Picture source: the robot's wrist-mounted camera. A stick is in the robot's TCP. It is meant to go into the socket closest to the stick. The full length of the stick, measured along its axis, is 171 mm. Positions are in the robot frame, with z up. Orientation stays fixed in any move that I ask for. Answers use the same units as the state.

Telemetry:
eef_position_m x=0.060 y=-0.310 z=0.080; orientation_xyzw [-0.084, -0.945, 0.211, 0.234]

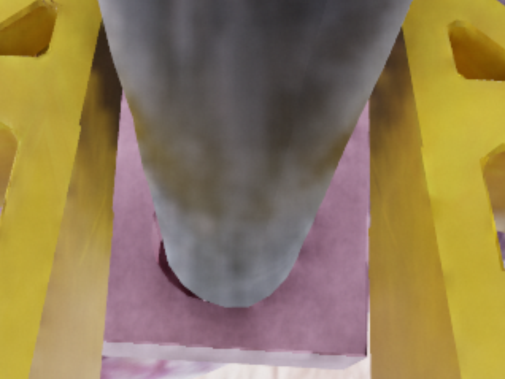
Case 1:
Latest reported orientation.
[-0.084, -0.945, 0.211, 0.234]

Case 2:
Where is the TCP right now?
x=0.060 y=-0.310 z=0.080

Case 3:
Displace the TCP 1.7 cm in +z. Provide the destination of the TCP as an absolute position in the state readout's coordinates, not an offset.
x=0.060 y=-0.310 z=0.097
